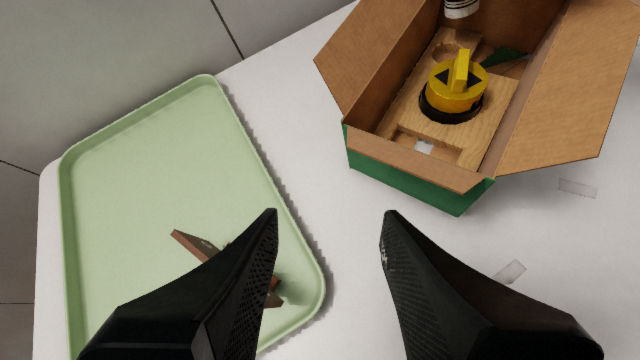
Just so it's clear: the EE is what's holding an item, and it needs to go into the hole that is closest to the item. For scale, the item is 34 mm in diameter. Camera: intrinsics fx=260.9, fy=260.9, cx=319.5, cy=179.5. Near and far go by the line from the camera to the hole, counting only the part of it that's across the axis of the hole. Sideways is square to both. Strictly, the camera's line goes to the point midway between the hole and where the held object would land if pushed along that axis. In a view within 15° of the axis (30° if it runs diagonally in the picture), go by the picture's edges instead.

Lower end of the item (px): [461, 10]
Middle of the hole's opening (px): [447, 53]
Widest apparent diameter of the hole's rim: 34 px
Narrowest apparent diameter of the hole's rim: 22 px
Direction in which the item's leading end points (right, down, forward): [0.35, 0.57, 0.74]
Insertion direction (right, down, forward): [0.19, 0.41, 0.89]
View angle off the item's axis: 64.8°
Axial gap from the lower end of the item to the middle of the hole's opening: 41.3 mm
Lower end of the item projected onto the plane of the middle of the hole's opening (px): [451, 42]

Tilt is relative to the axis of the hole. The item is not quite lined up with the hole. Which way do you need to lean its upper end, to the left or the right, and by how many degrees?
To the right, 14.2°

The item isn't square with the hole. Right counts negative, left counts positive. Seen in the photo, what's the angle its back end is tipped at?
14.2°

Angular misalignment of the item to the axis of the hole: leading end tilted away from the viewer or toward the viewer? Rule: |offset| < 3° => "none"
Toward

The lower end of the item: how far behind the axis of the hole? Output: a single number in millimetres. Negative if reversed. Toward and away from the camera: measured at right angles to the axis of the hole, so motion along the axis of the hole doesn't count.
18.9

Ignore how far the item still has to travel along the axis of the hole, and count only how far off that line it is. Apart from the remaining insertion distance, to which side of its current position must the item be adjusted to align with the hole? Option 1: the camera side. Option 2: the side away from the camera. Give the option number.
1
